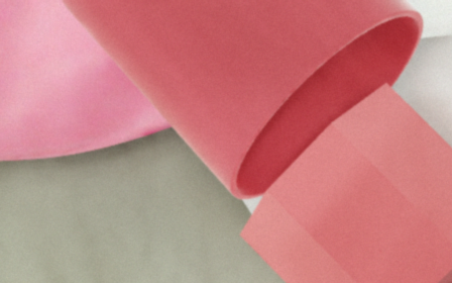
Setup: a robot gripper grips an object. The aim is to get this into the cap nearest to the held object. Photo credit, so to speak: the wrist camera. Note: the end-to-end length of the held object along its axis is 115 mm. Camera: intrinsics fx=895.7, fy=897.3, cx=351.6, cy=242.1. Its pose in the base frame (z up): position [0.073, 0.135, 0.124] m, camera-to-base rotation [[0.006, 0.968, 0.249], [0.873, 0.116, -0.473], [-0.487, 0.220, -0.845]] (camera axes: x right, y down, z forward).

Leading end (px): [319, 161]
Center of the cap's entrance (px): [329, 110]
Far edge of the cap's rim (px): [348, 133]
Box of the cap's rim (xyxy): [238, 17, 418, 195]
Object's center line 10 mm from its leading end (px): [373, 216]
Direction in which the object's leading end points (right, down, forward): [-0.70, -0.71, 0.08]
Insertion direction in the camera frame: [-0.67, -0.72, 0.15]
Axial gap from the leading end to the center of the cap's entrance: 4.3 mm
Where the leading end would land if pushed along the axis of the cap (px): [298, 138]
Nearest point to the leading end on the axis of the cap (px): [351, 133]
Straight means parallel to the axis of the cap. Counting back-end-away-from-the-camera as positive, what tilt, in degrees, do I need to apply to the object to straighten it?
-4 degrees
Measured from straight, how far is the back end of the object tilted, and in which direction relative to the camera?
4°, away from the camera
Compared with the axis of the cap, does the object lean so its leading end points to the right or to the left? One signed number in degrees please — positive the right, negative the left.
-1
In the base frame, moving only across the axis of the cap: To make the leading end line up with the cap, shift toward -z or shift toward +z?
-z
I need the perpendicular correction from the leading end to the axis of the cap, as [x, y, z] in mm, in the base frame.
[-3.6, 3.0, -3.1]
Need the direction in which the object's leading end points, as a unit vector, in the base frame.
[-0.67, -0.73, 0.12]
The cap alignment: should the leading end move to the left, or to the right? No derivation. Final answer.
Right
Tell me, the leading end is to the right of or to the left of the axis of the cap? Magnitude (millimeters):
5.6 mm left
